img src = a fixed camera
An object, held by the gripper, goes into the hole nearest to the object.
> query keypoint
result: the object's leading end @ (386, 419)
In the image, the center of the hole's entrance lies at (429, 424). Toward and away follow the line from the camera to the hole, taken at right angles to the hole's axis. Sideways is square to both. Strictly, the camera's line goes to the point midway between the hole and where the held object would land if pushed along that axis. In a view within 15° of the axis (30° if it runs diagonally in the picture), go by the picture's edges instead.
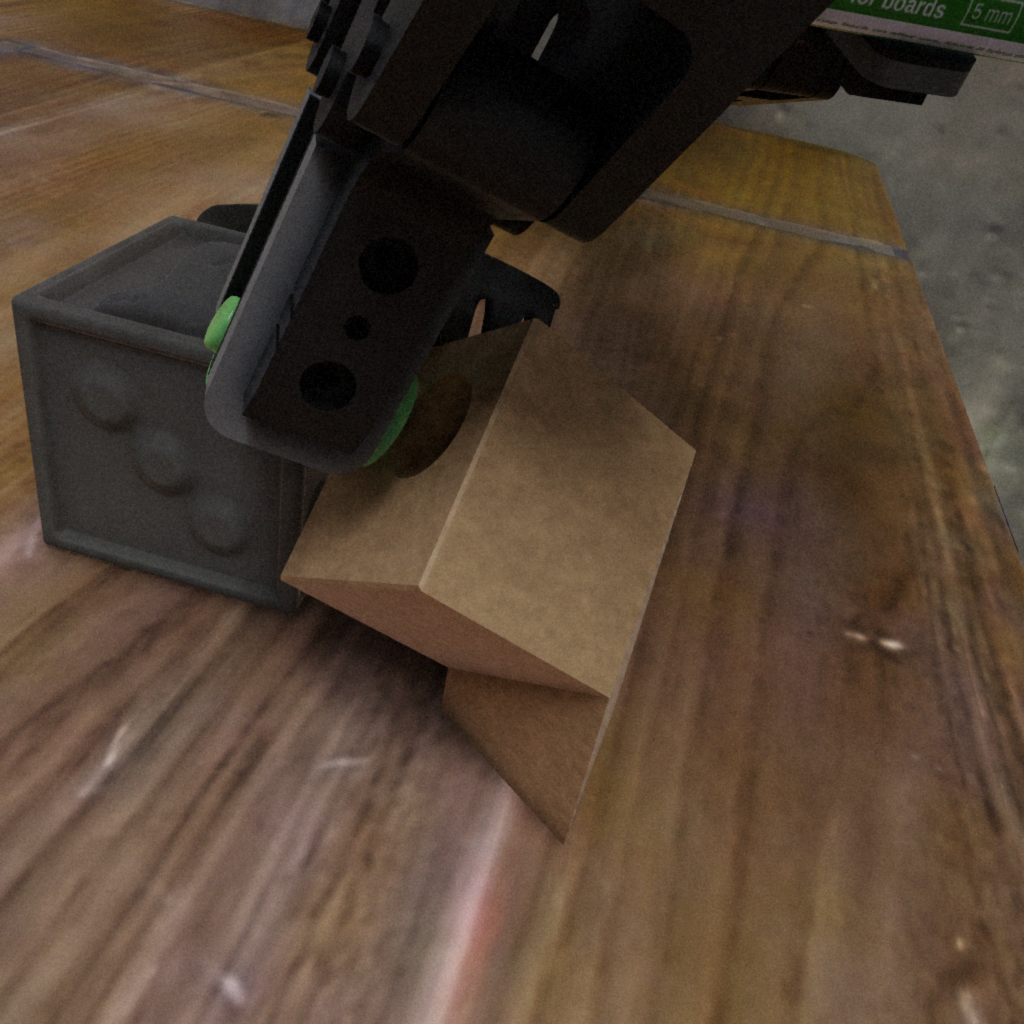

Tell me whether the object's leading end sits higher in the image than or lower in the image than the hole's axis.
lower
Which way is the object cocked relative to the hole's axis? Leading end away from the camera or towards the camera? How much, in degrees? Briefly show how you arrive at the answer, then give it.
Leading end at (386, 419)
20 mm back along its center line: (264, 346)
If it were straight, that would be at (270, 340)
The difference has a component of 2.1 px away from the camera
At about 2.01 px/mm, that's 2.1 / 2.01 = 1.0 mm
Its tail end leans asin(1.0 / 20) = 3° that way, so its leading end points towards the camera
Answer: towards, 3°
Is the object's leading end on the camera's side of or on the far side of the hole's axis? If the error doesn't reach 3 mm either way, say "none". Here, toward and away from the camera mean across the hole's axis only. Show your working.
Leading end at (386, 419), hole at (429, 424)
Gap along the axis ≈ 3.8 mm
Pushed straight in, it lands at (406, 432)
Its miss has a component of 14.9 px away from the camera
Scale that way ≈ 2.92 px/mm
Offset = 14.9 / 2.92 = 5.1 mm
Answer: far side
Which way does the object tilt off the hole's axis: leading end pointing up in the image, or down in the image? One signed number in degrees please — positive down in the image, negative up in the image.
-3
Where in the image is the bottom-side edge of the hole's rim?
(395, 475)
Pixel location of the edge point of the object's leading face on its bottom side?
(358, 465)
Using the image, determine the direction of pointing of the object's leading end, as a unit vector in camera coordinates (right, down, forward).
[0.76, 0.44, 0.48]
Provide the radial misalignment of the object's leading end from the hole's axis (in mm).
5.8 mm
